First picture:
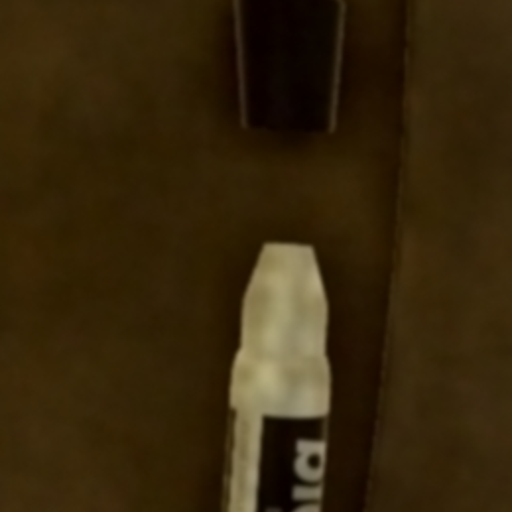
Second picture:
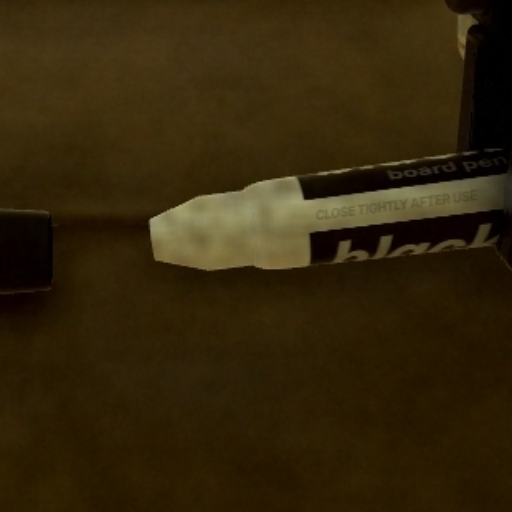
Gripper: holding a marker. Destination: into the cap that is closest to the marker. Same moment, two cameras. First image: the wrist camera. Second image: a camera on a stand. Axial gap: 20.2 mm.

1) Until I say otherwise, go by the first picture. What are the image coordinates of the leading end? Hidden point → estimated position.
[288, 245]
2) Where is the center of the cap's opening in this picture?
[287, 128]
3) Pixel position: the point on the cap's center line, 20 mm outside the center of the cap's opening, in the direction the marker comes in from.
[284, 242]
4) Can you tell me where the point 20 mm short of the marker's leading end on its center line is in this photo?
[282, 360]
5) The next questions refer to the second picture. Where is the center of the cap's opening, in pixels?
[48, 250]
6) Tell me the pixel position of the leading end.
[152, 239]
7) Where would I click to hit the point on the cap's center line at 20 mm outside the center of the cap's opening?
[151, 249]
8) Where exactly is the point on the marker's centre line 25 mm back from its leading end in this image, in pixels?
[282, 223]
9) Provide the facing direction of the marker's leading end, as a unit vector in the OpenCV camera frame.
[-0.99, 0.13, 0.10]
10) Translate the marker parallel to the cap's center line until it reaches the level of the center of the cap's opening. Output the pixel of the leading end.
[48, 241]
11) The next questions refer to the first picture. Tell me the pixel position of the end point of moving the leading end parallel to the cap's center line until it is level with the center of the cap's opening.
[291, 128]
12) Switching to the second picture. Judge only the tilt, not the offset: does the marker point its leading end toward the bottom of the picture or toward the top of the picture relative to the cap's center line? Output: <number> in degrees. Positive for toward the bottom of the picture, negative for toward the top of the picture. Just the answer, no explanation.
6
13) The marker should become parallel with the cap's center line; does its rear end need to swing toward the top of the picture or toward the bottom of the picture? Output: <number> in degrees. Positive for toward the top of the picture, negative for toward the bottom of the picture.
-6
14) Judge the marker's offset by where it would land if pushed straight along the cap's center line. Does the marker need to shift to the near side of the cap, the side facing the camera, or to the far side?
far
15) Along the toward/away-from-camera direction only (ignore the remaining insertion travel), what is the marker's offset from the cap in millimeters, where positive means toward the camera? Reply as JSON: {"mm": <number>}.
{"mm": 1.0}
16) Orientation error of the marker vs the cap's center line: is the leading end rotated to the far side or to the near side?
far side
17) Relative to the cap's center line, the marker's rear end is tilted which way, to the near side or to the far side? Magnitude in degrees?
7° to the near side
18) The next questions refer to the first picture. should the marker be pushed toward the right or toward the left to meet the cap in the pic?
toward the left
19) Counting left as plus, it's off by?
-0.6 mm
